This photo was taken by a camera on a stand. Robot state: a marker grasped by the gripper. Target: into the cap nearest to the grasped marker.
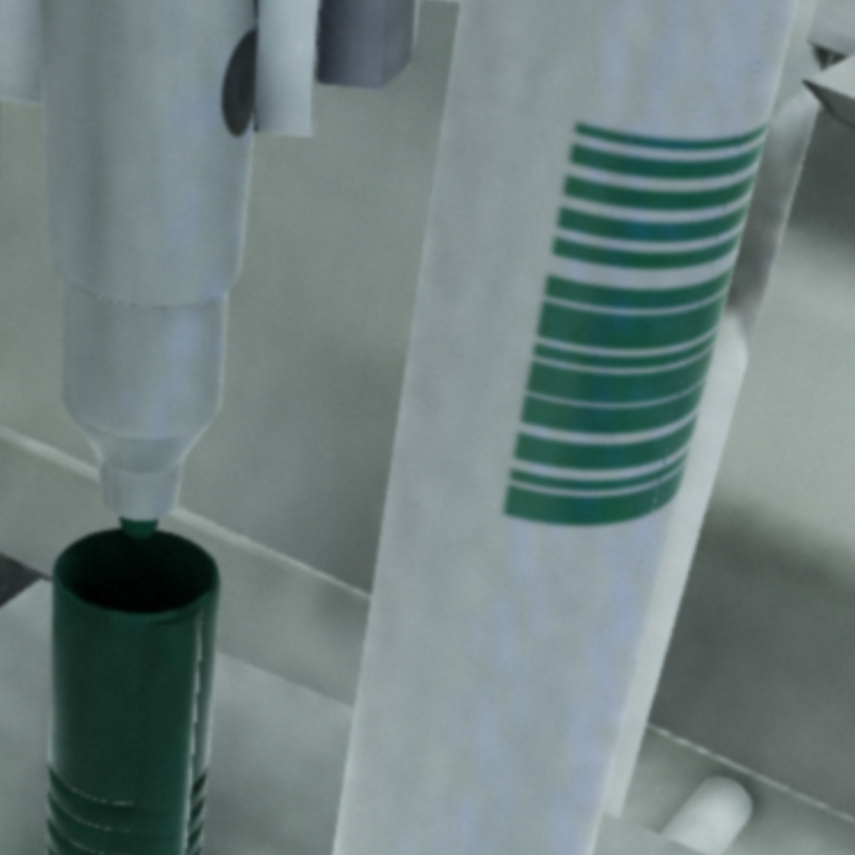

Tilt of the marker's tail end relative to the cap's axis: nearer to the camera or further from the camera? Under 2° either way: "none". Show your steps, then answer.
If it were straight, the marker would be seen about 56° from end-on
It's seen about 53° from end-on
Its tail end leans 56 - 53 = 3° nearer to the camera, so its lower end points further from the camera
=> Nearer
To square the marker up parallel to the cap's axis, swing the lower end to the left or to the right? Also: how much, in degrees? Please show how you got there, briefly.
Lower end at (138, 533)
50 mm back along its center line: (155, 45)
If it were straight, that would be at (175, 35)
The difference has a component of 19.1 px to the left
At about 12.83 px/mm, that's 19.1 / 12.83 = 1.5 mm
Its tail end leans asin(1.5 / 50) = 2° that way, so its lower end points to the right
=> 2° left
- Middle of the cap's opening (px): (138, 571)
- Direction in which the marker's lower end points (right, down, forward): [-0.22, 0.77, 0.60]
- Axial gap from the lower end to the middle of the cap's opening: 4.9 mm
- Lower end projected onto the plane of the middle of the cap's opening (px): (135, 574)
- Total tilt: 4°
